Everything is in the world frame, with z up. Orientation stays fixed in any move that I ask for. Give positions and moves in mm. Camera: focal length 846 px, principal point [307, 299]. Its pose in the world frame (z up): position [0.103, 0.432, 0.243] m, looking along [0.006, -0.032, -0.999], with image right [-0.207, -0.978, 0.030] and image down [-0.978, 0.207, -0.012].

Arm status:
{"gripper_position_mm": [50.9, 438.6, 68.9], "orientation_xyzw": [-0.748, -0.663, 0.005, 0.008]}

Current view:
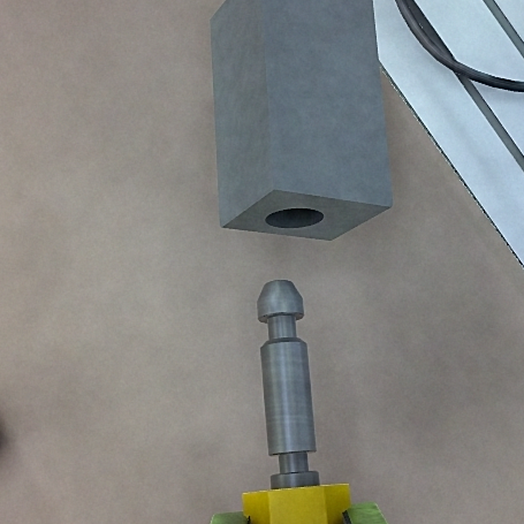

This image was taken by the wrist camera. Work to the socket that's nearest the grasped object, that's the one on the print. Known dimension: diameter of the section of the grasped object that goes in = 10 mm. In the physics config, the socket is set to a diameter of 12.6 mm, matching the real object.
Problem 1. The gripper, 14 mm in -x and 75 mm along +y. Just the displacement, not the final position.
[-14.0, 75.0, 0.0]
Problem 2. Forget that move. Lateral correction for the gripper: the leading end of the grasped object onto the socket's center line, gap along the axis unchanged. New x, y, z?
[50.9, 434.2, 71.7]
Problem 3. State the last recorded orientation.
[-0.748, -0.663, 0.005, 0.008]
